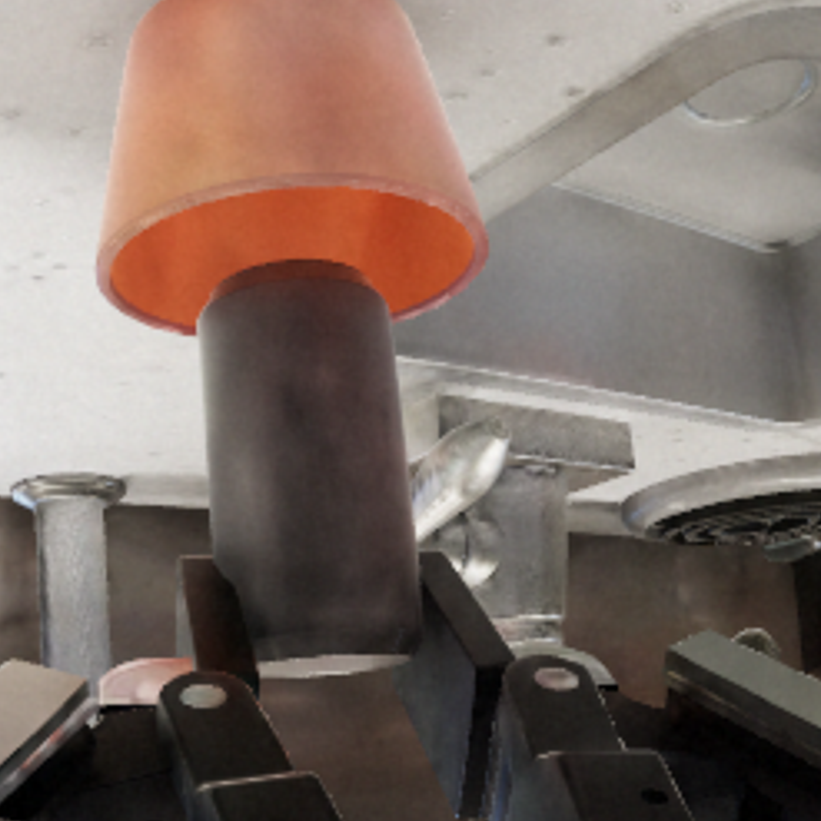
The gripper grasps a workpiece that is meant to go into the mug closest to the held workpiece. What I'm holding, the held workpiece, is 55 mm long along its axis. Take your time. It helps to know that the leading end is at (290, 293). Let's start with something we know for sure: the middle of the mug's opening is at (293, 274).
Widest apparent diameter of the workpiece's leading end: 169 px
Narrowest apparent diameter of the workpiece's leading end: 69 px
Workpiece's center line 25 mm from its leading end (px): (306, 455)
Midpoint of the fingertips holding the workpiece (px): (309, 603)
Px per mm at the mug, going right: 6.9
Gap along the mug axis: 1 mm
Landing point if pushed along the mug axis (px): (289, 284)
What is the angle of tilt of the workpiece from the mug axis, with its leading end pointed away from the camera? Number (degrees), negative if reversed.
+2
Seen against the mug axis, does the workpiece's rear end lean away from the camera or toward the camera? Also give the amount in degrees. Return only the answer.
2 degrees toward
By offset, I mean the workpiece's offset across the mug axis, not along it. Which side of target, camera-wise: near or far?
Far.
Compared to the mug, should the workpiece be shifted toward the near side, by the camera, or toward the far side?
Toward the near side, 4 mm.
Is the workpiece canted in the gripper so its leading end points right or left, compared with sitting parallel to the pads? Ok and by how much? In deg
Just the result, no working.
1 degree left
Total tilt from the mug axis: 2 degrees
